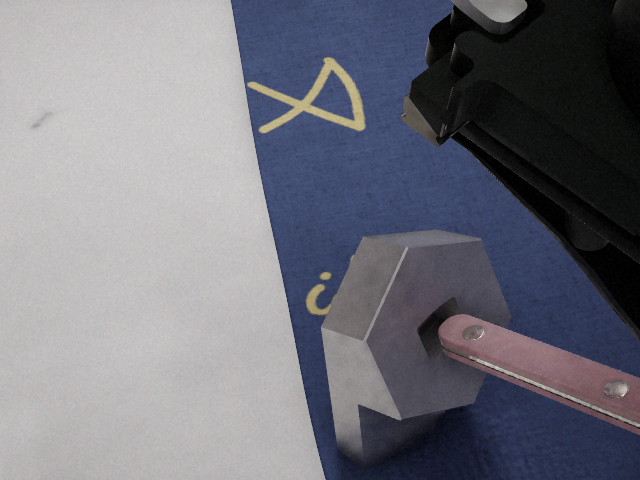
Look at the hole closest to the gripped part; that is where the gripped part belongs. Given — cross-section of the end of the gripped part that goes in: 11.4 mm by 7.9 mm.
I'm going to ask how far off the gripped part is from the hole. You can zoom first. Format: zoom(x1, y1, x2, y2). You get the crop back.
zoom(380, 270, 540, 430)
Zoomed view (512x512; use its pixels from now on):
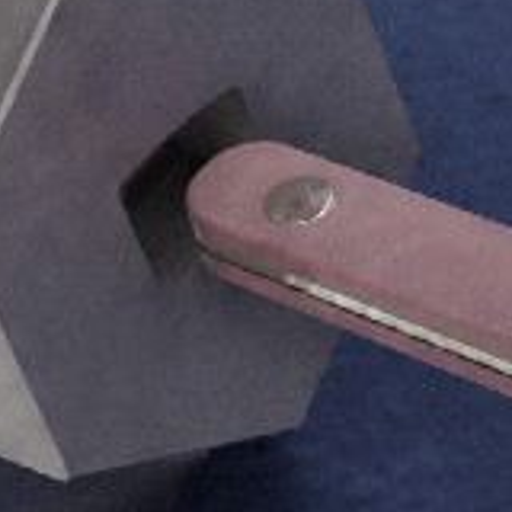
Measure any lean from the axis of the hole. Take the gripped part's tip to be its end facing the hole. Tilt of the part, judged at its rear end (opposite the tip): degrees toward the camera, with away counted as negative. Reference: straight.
-6°
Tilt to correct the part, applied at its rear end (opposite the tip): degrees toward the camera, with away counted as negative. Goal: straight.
6°
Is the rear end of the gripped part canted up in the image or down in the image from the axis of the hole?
Down
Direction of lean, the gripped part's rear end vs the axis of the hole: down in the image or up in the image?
Down
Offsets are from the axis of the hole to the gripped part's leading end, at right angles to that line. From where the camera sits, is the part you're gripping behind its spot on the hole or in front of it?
Behind
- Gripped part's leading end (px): (211,195)
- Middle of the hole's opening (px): (199,187)
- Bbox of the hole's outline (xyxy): [114, 77, 281, 298]
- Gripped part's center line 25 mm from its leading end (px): (432,280)
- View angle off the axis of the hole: 45°
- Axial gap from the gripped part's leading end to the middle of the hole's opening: 1 mm
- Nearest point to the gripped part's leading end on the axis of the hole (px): (207,189)
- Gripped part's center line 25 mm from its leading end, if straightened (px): (419,256)
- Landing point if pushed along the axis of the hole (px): (203,192)
